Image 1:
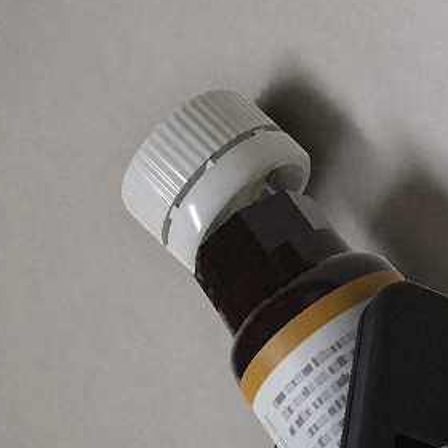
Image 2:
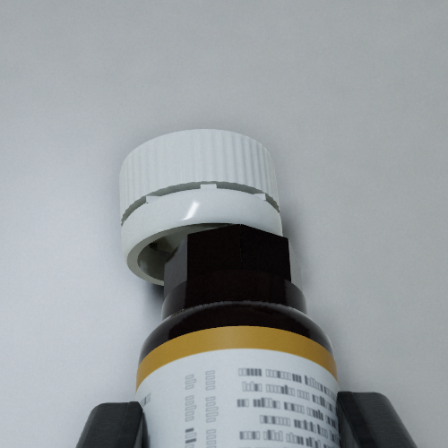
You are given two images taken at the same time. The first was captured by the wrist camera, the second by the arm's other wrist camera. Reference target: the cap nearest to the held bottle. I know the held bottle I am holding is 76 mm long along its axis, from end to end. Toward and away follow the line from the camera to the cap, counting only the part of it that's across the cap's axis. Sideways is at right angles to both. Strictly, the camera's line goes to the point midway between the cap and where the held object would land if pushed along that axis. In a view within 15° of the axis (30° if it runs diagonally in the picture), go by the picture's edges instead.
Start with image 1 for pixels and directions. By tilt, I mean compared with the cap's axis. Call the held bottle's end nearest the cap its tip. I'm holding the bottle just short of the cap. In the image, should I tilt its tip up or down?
Down
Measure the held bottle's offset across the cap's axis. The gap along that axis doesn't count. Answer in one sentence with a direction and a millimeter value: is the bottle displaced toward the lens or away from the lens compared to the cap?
It is displaced 7.3 mm toward the lens.
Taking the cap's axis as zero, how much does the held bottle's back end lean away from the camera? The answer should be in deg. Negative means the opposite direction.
-4.9
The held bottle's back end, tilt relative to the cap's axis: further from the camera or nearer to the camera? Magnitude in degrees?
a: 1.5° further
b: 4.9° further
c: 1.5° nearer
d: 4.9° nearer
d
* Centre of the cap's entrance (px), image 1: (254, 215)
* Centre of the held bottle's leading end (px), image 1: (252, 235)
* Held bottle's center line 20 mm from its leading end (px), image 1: (340, 357)
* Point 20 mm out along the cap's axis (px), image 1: (358, 313)
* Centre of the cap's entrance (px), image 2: (203, 257)
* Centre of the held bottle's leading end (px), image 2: (233, 264)
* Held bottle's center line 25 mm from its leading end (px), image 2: (239, 444)
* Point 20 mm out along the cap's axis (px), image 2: (214, 397)
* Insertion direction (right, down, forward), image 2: [-0.09, -0.87, 0.48]
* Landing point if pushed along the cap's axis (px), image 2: (230, 234)
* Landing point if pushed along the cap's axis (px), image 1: (229, 213)
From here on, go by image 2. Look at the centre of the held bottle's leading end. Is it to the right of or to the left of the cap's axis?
Right
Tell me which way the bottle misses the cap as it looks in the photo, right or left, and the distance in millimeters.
Right, 3.9 millimeters
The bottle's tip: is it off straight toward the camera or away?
Away, by 10.3°.
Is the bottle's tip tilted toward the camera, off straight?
No.
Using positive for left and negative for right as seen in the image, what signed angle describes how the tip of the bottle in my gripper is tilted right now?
-3.0°
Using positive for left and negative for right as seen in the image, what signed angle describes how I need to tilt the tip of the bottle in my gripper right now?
3.0°
